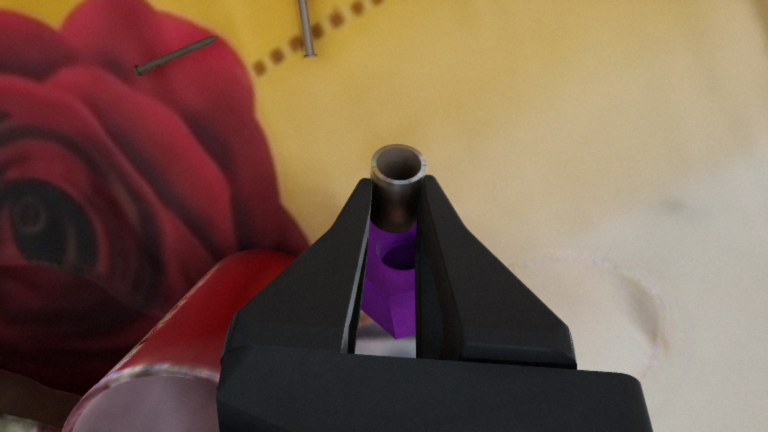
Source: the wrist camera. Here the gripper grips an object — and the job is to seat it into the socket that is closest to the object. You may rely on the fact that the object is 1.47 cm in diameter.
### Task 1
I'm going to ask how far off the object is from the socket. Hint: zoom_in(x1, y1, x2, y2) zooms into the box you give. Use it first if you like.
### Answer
zoom_in(320, 140, 470, 290)
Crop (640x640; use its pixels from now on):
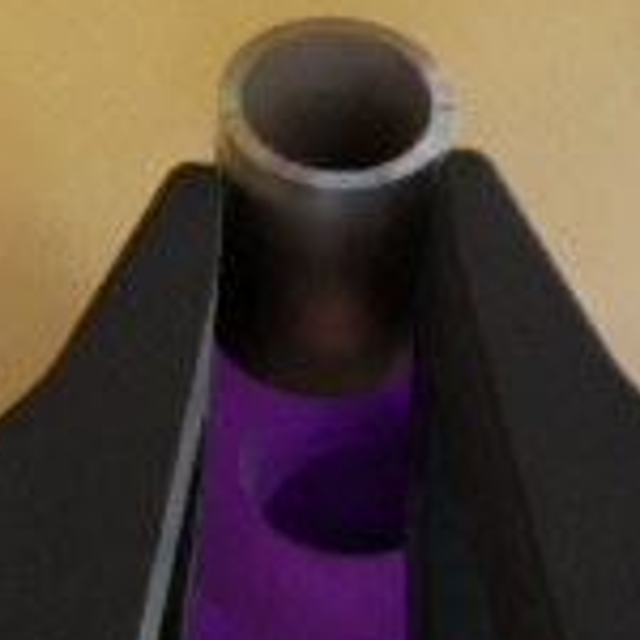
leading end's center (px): (317, 310)
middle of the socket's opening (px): (363, 452)
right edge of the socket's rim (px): (486, 435)
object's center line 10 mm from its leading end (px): (326, 209)
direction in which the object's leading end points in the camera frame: [-0.05, 0.64, 0.77]
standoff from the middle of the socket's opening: 16.5 mm
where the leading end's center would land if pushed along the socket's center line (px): (338, 456)
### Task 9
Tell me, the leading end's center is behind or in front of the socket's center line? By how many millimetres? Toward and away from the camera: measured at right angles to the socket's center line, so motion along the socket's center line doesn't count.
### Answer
0.0 mm
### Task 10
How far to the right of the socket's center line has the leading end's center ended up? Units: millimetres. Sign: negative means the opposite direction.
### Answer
-1.8
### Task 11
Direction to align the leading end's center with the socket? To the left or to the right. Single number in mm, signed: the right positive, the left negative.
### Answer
1.8
